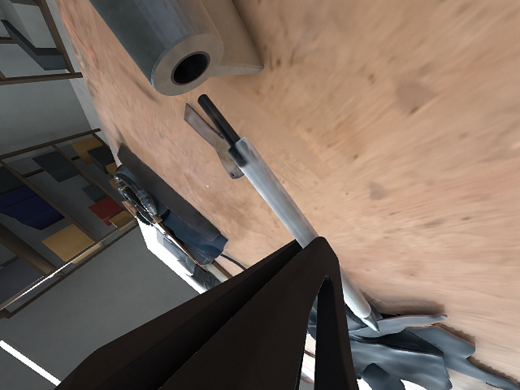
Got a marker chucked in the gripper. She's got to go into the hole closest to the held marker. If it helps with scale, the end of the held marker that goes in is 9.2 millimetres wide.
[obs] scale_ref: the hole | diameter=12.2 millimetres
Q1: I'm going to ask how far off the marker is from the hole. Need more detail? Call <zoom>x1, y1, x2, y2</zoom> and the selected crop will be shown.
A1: <zoom>120, 40, 280, 200</zoom>
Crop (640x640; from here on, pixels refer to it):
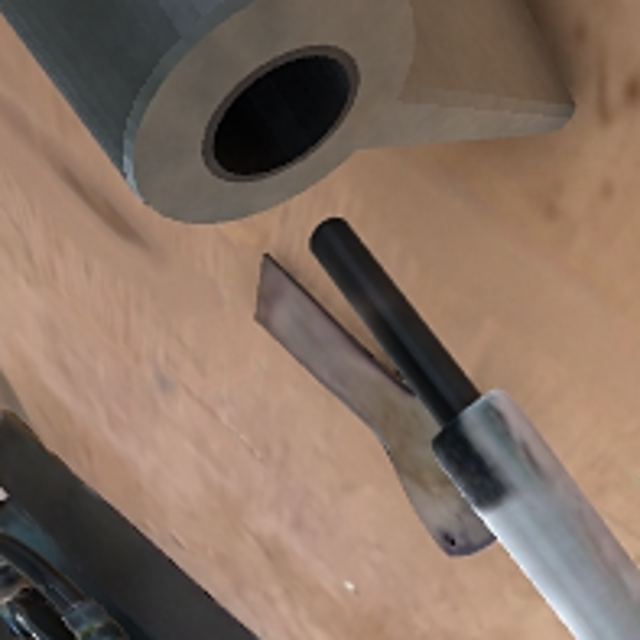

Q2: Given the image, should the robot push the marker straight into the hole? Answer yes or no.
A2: No. Swing the marker's rear end 4° to the left and 3° further from the camera, pivoting on its leading end. Shift the marker 2 mm to the right and 2 mm nearer to the camera. Then push it straight in.

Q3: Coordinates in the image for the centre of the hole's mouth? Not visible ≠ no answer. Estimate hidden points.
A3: (283, 120)

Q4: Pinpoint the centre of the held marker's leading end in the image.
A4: (323, 229)

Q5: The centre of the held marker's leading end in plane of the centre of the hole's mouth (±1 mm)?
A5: no

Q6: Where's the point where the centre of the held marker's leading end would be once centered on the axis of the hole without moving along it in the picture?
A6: (339, 207)

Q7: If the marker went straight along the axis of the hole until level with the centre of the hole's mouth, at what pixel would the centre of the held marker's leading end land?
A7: (268, 146)

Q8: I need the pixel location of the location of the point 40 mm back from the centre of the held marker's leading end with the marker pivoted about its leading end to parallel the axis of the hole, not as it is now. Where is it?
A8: (572, 607)

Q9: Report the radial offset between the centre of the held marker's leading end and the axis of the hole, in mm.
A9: 3 mm
